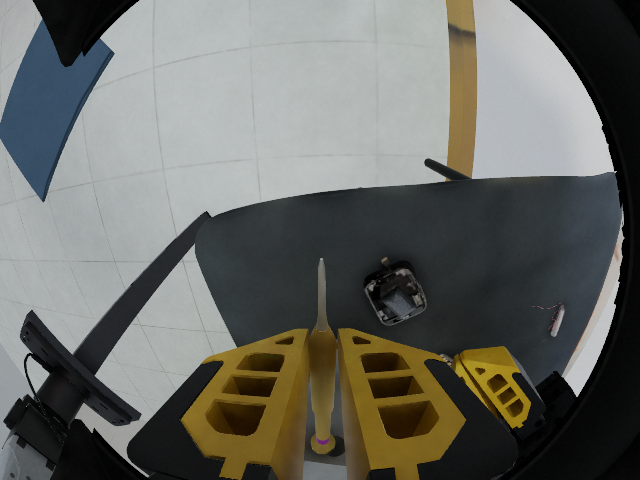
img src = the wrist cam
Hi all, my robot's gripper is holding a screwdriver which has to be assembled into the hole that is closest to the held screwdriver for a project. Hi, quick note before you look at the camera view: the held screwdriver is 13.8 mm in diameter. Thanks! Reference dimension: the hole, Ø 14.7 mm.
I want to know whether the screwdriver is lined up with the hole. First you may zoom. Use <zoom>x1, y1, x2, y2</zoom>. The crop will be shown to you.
<zoom>270, 380, 370, 480</zoom>
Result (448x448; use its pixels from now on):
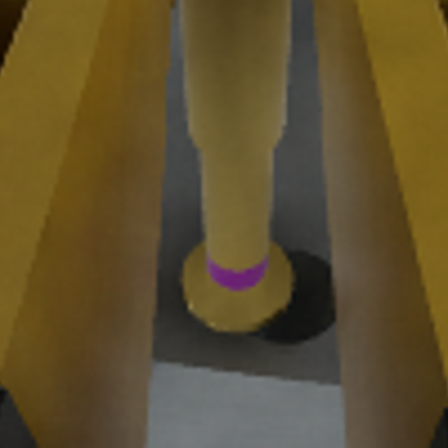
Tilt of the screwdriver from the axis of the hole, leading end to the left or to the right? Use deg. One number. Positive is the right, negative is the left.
-0.2
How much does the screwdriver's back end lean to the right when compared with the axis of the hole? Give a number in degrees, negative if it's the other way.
+0.2
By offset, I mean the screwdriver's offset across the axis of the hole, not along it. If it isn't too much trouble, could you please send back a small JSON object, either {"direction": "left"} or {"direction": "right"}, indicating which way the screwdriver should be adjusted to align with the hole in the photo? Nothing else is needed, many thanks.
{"direction": "right"}
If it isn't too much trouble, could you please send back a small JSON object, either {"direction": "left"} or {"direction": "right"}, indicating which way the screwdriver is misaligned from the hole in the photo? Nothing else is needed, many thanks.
{"direction": "left"}
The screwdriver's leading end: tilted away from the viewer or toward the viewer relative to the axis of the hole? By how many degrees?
3.2 degrees away
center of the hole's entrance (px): (286, 295)
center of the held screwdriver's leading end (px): (237, 287)
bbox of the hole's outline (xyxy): [229, 248, 343, 344]
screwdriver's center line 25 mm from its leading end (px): (237, 215)
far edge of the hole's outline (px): (287, 248)
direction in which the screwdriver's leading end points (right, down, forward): [0.01, 0.88, 0.47]
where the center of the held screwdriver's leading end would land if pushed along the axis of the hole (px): (237, 297)
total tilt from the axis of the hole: 3.2 degrees
